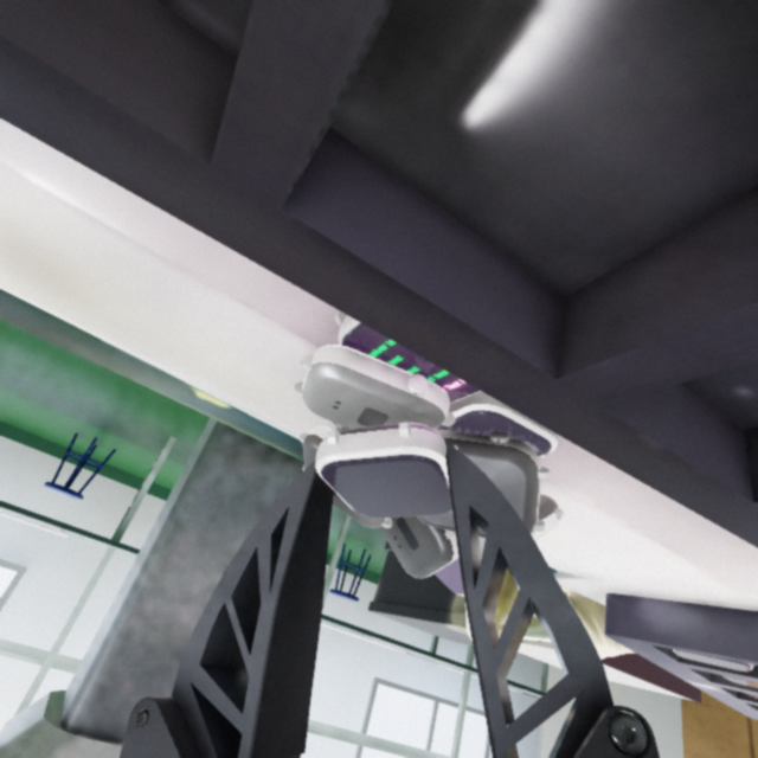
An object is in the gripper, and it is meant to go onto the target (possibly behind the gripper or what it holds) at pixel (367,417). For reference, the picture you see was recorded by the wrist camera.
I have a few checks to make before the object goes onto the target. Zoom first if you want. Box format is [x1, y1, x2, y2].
[240, 260, 600, 620]
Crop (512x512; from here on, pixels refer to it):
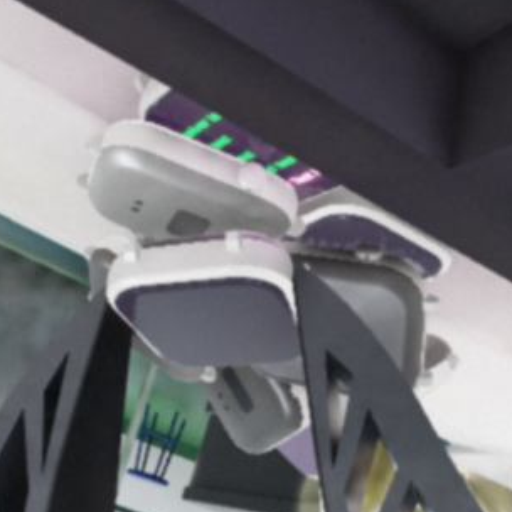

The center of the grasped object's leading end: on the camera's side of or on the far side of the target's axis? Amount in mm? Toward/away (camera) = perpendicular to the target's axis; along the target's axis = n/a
0 mm

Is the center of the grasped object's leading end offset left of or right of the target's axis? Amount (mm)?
Right, 11 mm

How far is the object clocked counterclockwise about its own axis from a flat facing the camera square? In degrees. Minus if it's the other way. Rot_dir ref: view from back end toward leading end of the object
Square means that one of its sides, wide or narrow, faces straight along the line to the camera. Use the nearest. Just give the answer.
17

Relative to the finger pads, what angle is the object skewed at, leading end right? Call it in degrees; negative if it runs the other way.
1

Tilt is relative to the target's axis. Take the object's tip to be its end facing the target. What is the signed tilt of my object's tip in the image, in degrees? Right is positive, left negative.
-12°

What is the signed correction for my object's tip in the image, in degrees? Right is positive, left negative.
12°

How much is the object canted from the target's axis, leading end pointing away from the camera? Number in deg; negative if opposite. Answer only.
7

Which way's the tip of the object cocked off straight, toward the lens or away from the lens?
Away

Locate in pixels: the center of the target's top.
(180, 224)

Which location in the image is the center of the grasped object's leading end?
(217, 278)

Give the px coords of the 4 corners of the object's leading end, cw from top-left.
(109, 239), (273, 220), (309, 311), (175, 322)

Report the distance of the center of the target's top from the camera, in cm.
14.7 cm

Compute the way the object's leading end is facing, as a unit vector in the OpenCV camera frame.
[0.05, -0.81, 0.59]

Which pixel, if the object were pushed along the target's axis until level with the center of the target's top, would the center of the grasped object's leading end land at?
(228, 240)
